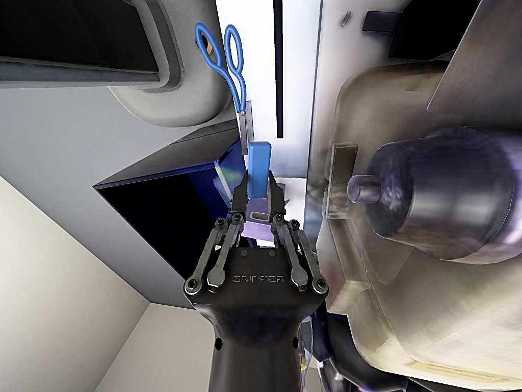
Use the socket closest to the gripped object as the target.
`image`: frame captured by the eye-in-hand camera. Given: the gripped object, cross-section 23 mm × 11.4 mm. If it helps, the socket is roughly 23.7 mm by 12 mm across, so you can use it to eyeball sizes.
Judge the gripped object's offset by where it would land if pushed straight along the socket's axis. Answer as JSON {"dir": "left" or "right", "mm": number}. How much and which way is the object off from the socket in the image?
{"dir": "left", "mm": 6.7}

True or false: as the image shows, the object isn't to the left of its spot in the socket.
False

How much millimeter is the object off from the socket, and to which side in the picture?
6.7 mm to the left

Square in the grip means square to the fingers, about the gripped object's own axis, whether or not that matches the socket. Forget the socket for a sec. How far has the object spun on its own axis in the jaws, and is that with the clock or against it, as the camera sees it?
13 degrees against the clock

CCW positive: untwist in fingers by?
-13°

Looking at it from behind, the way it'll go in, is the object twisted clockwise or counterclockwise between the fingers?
counterclockwise

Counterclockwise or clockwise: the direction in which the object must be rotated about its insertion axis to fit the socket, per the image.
clockwise

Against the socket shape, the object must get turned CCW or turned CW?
CW

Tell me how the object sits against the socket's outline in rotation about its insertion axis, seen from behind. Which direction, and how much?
Counterclockwise, 24 degrees
